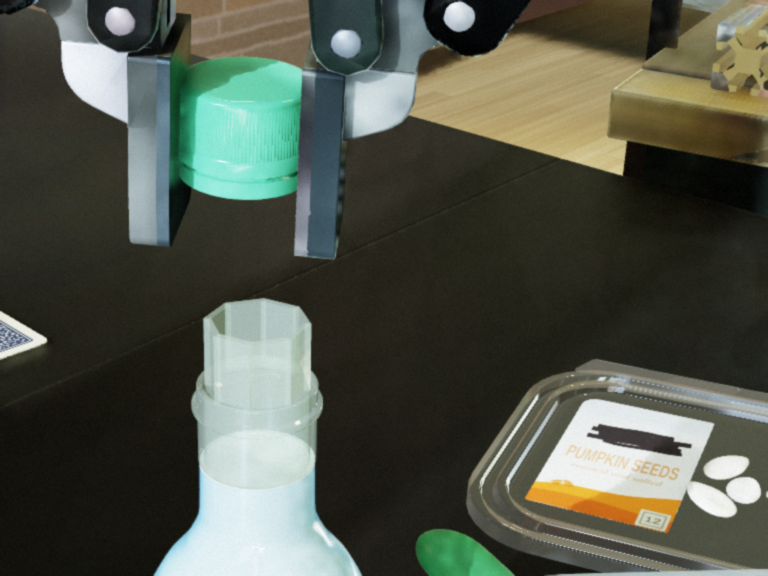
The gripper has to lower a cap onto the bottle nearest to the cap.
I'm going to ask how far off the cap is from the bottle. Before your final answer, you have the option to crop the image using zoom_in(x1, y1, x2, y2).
zoom_in(30, 50, 440, 460)
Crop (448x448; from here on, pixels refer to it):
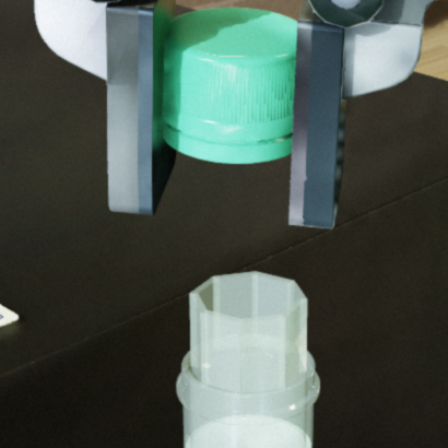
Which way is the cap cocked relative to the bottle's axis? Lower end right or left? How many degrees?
1° left
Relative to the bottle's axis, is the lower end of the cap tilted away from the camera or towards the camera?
Away
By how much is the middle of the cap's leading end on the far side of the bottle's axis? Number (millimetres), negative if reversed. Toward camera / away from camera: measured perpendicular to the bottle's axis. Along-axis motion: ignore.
3.5
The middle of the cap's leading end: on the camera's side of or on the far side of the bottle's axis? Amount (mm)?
3.5 mm to the far side
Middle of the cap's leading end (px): (234,132)
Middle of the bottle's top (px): (248,296)
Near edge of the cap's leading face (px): (234,164)
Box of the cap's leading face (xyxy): [161, 103, 307, 164]
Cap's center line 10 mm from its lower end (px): (236,78)
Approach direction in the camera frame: [-0.03, 0.91, 0.42]
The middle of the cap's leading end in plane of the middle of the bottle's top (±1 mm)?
No
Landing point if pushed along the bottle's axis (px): (235,287)
